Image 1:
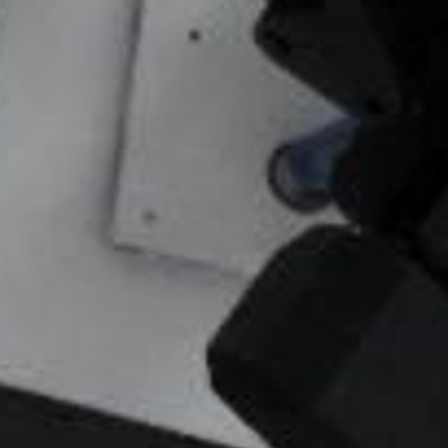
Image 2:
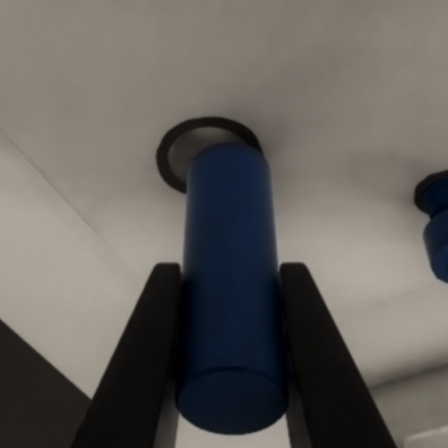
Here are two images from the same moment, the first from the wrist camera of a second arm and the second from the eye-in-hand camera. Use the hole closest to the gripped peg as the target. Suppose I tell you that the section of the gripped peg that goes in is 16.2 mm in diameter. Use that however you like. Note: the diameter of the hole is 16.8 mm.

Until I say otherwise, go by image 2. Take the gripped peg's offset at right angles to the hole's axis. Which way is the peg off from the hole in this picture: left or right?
right
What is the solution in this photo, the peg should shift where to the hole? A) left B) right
A
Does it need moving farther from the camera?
Yes.
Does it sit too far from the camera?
No.
